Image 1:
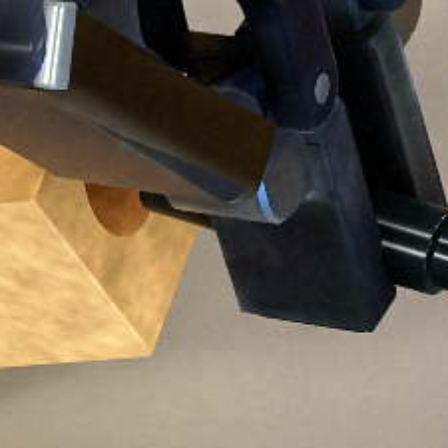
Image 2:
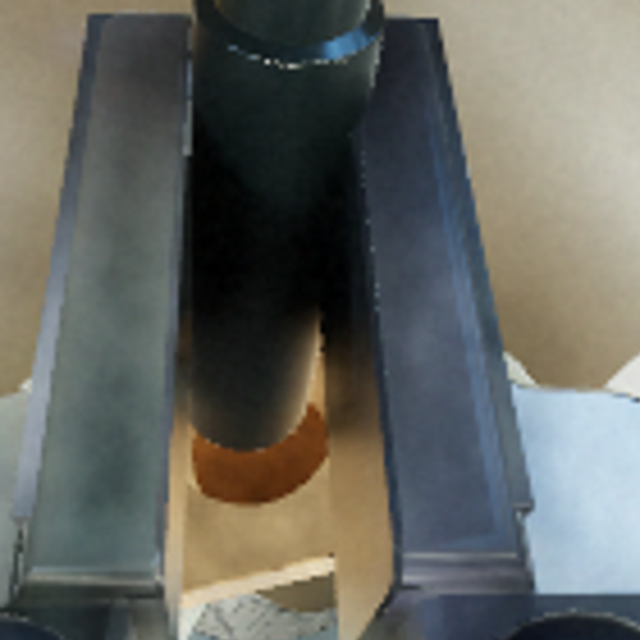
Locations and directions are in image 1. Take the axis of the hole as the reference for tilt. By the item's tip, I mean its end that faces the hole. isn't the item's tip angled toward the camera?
yes

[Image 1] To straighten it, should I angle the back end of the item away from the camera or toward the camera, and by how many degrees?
Toward the camera, 6 degrees

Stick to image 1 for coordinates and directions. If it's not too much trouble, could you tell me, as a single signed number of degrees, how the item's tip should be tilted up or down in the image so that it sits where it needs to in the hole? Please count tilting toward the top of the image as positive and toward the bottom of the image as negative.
-20°

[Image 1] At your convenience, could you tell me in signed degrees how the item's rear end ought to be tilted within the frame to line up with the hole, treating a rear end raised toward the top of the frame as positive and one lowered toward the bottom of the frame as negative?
+20°

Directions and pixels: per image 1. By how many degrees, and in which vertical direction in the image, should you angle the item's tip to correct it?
20° down
